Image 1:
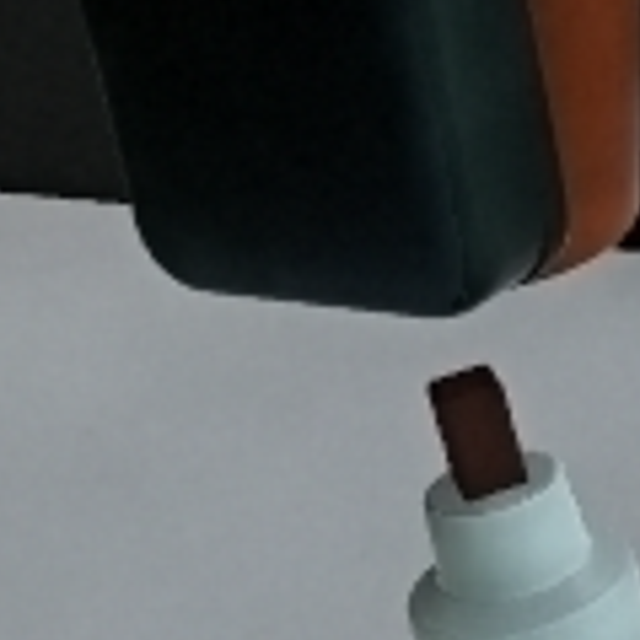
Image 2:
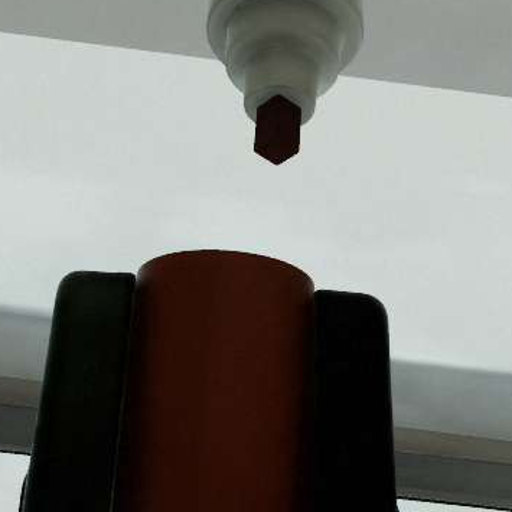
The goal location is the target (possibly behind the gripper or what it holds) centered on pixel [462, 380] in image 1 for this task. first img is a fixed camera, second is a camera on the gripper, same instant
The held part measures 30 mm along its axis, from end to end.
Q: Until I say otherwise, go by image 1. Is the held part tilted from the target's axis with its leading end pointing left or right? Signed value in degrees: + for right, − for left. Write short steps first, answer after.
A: Leading end at (456, 211)
10 mm back along its center line: (442, 23)
If it were straight, that would be at (403, 21)
The difference has a component of 36.4 px right
At about 21.0 px/mm, that's 36.4 / 21.0 = 1.7 mm
Its tail end leans asin(1.7 / 10) = 10° that way, so its leading end points left
So: -10
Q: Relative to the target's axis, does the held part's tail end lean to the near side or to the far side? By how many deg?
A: 8 degrees to the near side
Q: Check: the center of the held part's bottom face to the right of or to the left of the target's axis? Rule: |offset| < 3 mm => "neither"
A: neither
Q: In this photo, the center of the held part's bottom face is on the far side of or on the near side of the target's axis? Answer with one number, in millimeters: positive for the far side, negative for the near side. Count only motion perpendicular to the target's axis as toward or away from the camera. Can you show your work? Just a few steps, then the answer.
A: Image 1: leading end at (456, 211), target at (462, 380)
Image 2: leading end at (225, 280), target at (276, 152)
Let g be the gap along the axis, d the offset away from image 1's camera, and s the offset to the right in image 1
s ≈ 2.0 mm
In image 1 it looks 8.1 mm out along the axis: 0.92 g + 0.38 d = 8.1
In image 2 it looks -4.2 mm across the axis (right is positive): 0.75 d + 0.67 s = -4.2
Solving: g = 11.9 mm, d = -7.4 mm
So: -7.4
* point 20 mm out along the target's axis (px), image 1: (362, 28)
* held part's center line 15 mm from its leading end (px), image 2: (215, 429)
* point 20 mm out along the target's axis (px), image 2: (264, 321)
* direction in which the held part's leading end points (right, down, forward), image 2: [0.07, -0.90, 0.43]
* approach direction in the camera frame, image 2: [0.09, -0.78, 0.62]
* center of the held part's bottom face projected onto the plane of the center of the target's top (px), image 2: (234, 188)
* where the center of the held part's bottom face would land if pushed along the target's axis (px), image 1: (515, 424)
